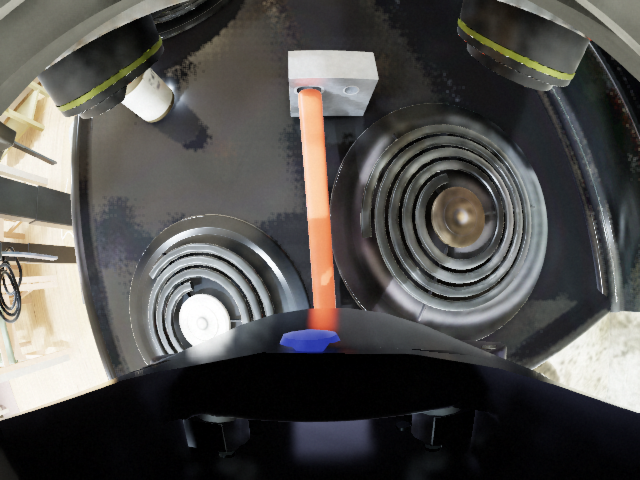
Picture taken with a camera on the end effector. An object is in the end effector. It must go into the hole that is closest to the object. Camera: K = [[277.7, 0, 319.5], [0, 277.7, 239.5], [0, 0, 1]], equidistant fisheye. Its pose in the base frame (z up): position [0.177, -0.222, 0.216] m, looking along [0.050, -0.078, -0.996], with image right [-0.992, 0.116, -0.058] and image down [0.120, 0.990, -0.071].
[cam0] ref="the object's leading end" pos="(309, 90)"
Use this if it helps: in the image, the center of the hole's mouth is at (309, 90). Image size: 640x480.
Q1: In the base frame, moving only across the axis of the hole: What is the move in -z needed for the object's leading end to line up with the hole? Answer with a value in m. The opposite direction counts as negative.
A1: 0.0020

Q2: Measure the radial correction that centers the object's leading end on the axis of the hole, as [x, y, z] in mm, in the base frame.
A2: [0.3, 0.0, -2.0]

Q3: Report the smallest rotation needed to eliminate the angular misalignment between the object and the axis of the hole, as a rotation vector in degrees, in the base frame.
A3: [-1, 0, -1]

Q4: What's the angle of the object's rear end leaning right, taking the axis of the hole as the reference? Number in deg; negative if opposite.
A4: 1

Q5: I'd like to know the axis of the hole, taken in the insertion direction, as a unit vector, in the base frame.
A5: [-0.06, -1.00, 0.00]

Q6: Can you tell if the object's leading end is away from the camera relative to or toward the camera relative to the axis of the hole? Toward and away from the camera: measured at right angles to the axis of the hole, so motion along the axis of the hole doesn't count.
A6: toward

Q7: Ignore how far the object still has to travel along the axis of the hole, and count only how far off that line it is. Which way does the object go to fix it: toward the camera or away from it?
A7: Away from the camera, 2.0 mm.

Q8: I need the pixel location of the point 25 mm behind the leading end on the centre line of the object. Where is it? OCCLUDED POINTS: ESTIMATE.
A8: (311, 119)

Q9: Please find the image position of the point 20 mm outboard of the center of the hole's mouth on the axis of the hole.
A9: (310, 113)

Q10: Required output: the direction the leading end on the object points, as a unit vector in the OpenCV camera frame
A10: [-0.07, -0.99, 0.09]

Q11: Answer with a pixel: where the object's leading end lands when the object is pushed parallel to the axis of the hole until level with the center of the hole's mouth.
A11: (309, 88)
